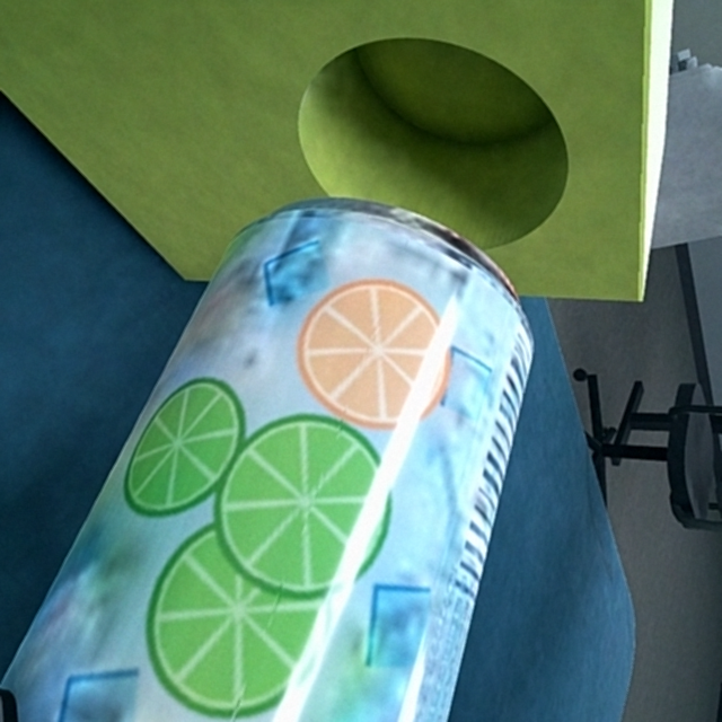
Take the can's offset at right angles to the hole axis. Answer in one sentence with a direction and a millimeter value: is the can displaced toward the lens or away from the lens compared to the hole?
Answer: It is displaced 3.3 mm toward the lens.

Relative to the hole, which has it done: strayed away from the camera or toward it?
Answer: toward

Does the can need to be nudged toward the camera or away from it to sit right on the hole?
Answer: Away from it
